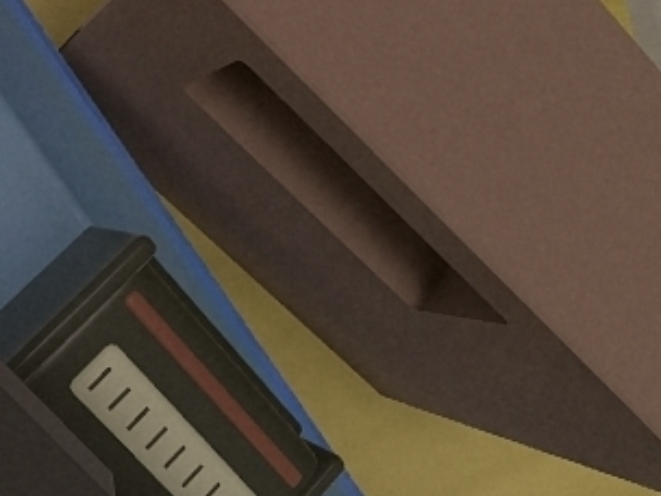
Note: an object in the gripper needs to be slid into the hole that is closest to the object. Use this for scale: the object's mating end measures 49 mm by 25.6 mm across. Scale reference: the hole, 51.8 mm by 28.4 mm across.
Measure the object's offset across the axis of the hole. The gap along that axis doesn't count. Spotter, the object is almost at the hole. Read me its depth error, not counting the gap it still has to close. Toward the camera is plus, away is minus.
-17.4 mm
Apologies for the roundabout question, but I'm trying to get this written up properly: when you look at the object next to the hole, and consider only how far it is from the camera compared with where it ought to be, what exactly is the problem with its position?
It's too far from the camera
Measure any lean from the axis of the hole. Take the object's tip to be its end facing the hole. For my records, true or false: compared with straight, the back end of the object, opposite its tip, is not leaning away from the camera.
True
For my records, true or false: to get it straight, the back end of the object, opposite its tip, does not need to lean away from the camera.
False
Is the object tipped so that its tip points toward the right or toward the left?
Its tip points toward the right.
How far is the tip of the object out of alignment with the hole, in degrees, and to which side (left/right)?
5 degrees, right
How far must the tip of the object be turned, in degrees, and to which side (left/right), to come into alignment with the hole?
5 degrees, left
